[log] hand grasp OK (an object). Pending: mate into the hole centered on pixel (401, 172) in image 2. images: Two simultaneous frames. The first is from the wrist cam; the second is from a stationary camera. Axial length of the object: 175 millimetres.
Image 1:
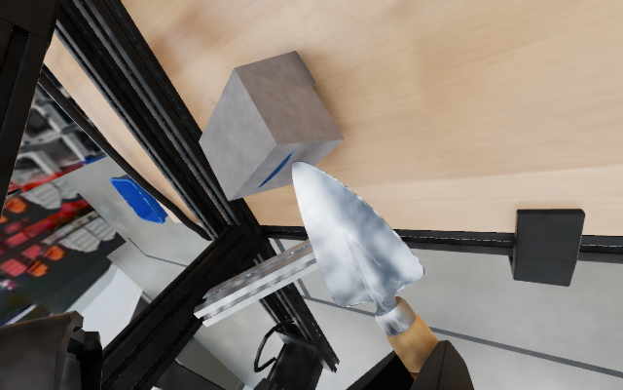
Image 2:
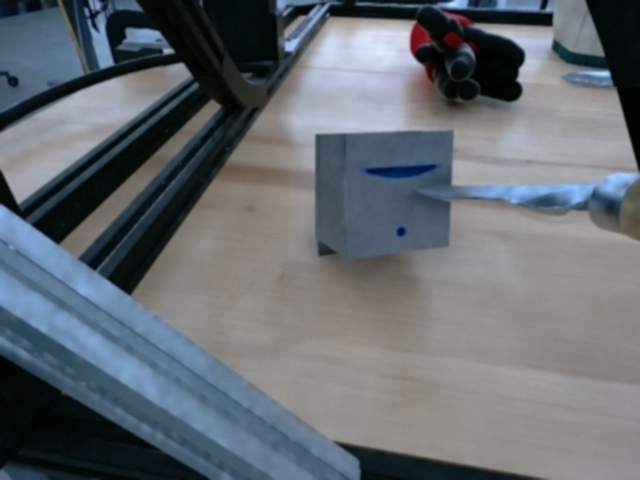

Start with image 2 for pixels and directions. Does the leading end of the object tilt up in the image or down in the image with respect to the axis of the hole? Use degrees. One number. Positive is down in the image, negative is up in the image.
1
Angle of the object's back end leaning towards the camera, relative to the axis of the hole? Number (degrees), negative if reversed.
-7
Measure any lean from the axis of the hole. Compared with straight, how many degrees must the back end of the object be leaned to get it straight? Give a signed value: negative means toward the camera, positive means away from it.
-7°
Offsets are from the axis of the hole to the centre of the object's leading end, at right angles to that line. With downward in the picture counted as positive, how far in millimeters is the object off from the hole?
+4.5 mm
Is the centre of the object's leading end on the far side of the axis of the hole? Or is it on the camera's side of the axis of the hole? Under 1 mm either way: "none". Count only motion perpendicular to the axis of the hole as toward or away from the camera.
far side
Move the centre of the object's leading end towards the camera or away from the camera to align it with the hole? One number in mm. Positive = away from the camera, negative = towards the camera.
-9.0
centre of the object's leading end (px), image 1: (293, 161)
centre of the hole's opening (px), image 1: (275, 171)
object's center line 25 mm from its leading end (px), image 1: (321, 201)
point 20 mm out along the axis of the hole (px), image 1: (294, 205)
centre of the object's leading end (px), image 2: (418, 186)
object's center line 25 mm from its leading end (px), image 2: (460, 193)
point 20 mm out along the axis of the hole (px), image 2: (428, 176)
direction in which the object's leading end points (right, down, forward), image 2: [-0.41, -0.21, 0.89]
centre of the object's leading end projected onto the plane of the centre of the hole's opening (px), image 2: (418, 186)
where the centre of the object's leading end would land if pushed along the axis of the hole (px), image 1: (293, 161)
